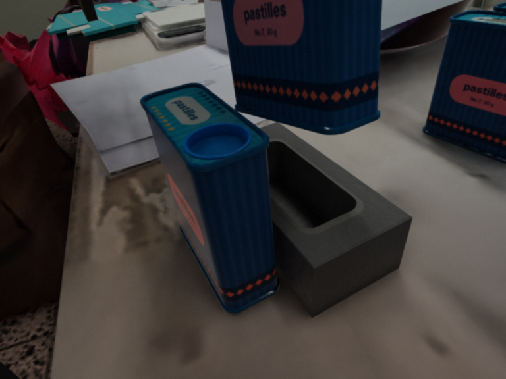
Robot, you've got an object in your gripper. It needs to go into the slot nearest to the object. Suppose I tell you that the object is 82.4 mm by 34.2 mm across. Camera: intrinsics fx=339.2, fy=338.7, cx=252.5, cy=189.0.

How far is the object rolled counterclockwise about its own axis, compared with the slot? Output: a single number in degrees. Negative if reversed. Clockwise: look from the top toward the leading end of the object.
8
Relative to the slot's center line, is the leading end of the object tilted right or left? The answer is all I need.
right
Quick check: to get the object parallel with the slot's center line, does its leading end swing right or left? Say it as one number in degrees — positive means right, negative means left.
-3
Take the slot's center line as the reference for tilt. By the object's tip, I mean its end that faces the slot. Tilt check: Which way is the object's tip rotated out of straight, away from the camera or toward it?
The tip is rotated 10° toward the camera.
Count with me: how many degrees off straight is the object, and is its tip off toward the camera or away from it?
10 degrees, toward the camera.
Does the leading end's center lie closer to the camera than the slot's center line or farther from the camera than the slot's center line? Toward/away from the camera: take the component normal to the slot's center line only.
farther
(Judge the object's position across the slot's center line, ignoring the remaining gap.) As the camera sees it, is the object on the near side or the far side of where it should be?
the far side
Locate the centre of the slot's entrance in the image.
(289, 177)
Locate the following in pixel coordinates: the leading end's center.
(298, 112)
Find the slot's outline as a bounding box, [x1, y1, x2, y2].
[236, 141, 356, 227]
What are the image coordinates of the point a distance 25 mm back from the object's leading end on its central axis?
(295, 62)
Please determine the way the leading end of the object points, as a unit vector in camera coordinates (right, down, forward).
[0.13, 0.88, 0.46]
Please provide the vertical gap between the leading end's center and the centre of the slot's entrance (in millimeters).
40
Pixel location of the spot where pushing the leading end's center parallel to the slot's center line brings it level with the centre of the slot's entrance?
(298, 174)
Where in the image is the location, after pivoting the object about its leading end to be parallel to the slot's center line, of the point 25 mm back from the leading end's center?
(297, 64)
